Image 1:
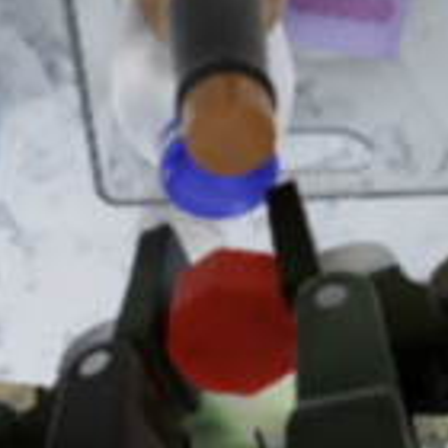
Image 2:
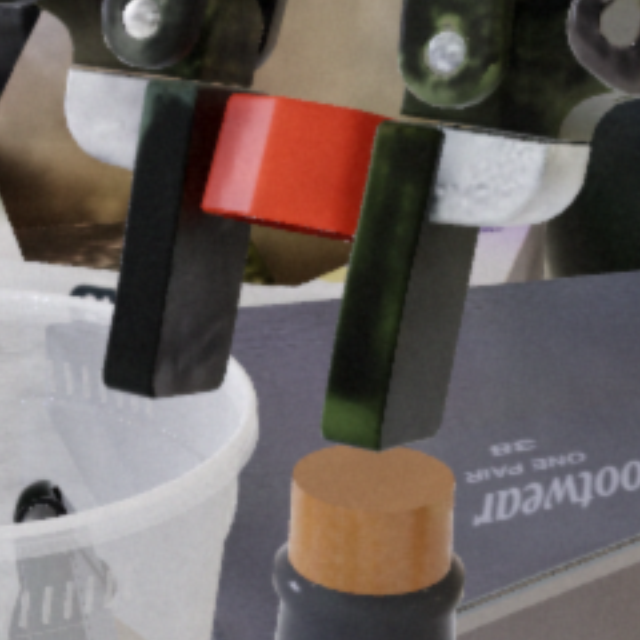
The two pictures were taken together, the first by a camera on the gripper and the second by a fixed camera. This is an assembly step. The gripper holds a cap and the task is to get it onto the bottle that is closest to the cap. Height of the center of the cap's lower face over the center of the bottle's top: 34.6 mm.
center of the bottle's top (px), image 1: [231, 141]
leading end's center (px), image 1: [236, 302]
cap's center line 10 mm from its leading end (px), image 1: [235, 333]
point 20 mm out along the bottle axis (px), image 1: [242, 205]
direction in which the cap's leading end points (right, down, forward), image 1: [0.01, -0.44, 0.90]
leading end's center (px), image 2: [302, 230]
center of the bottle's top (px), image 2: [373, 476]
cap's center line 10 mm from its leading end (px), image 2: [319, 146]
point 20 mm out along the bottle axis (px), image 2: [381, 328]
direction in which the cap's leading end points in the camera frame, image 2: [-0.19, 0.98, 0.10]
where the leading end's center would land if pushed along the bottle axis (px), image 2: [292, 494]
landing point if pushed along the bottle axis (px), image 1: [219, 182]
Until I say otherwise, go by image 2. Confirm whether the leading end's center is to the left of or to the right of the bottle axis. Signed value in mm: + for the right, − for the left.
-9.9
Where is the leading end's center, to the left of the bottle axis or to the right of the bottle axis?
left
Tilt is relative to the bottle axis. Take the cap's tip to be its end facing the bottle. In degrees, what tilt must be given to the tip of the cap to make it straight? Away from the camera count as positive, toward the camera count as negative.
+22°
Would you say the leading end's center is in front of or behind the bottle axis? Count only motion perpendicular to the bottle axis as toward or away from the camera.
in front
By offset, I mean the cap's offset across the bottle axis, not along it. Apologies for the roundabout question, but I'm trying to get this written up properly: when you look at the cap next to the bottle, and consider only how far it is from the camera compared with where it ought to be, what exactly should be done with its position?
Move it farther from the camera
